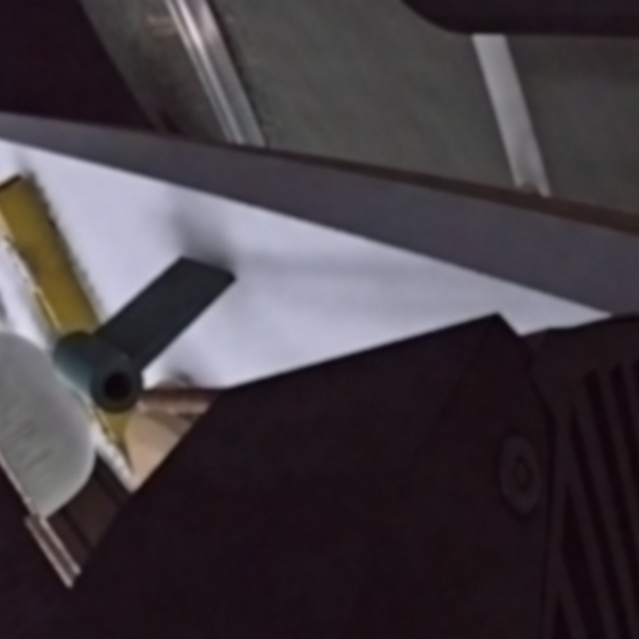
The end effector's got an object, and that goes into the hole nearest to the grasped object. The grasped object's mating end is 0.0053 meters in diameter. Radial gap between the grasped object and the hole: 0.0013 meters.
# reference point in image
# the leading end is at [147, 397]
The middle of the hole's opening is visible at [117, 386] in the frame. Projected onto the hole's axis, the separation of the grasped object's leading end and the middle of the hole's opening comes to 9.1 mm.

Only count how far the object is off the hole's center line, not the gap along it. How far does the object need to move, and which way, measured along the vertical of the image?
1 mm toward the top

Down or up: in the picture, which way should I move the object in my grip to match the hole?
up

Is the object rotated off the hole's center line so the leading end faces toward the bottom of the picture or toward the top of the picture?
down

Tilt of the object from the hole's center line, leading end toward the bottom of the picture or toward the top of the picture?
down

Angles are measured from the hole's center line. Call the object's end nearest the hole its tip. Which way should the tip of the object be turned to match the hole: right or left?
Right

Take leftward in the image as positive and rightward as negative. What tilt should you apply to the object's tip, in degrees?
-2.3°

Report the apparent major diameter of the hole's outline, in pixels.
33

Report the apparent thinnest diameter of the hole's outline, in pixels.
29

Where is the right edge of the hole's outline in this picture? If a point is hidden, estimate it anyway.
[132, 384]

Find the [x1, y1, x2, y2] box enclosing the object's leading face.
[137, 387, 157, 408]

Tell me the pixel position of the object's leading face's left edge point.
[137, 399]

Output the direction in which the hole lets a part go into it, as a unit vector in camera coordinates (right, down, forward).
[-0.46, -0.22, 0.86]

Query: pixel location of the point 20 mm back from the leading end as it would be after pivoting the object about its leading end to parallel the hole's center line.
[182, 422]

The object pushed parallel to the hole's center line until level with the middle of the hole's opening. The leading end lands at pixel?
[133, 388]
